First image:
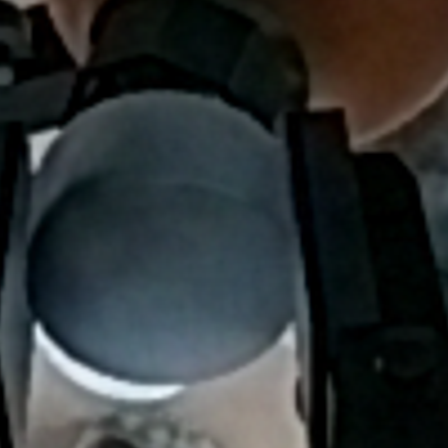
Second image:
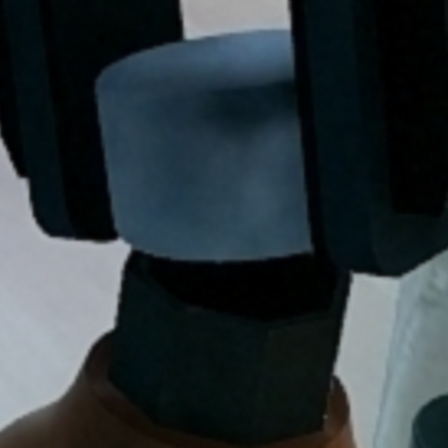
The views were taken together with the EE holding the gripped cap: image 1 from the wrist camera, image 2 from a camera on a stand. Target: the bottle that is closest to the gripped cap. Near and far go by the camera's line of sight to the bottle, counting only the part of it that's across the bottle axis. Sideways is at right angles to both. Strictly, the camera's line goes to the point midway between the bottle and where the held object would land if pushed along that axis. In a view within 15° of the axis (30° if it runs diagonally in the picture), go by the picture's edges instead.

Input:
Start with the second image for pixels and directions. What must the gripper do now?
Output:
Swing the gripped cap's tail end 15.6 deg right and 7.0 deg towards the camera, pivoting on its leading end. Move the gripped cap 0.9 mm left and 4.4 mm towards the camera. Then push it straight on.
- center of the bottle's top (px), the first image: [159, 140]
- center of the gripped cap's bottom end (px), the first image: [163, 193]
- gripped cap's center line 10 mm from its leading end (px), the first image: [163, 249]
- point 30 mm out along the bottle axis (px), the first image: [73, 317]
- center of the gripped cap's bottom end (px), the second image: [256, 217]
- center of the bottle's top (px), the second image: [239, 269]
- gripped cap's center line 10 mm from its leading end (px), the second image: [244, 124]
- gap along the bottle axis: 4.1 mm
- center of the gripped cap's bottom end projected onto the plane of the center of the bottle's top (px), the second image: [250, 252]
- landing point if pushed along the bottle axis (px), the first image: [173, 171]
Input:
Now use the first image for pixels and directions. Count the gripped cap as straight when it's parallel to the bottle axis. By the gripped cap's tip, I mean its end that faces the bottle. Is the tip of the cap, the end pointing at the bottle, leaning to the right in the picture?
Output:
No
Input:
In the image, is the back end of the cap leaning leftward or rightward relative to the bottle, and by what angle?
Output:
Rightward, 14.9°
